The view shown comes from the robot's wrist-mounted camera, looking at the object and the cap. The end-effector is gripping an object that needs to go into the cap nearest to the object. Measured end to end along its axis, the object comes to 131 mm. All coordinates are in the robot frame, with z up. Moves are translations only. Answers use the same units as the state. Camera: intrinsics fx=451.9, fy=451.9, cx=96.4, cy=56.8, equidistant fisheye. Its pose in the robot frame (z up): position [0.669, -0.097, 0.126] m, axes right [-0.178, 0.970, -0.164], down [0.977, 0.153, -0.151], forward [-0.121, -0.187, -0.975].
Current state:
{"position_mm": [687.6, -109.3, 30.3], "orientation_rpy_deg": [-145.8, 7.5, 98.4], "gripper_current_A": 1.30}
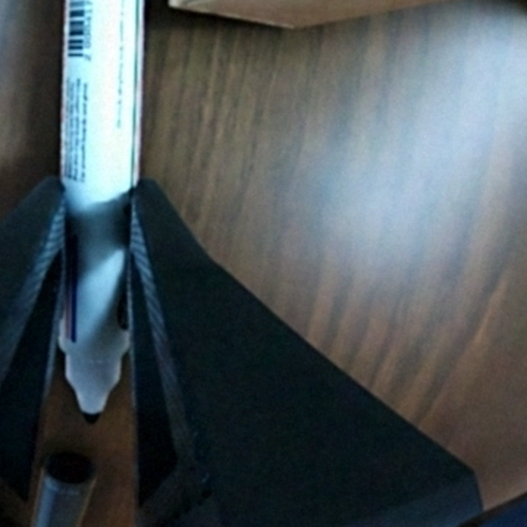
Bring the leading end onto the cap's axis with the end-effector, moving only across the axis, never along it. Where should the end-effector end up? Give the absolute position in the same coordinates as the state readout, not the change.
[687.6, -111.9, 27.6]

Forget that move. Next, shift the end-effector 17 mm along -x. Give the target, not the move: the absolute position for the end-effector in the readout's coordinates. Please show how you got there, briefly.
Now at [687.6, -109.3, 30.3]
Move by [-17.0, 0.0, 0.0]
x: 687.6 - 17.0 = 670.6
y: -109.3 + 0.0 = -109.3
z: 30.3 + 0.0 = 30.3
Answer: [670.6, -109.3, 30.3]

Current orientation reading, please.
[-145.8, 7.5, 98.4]
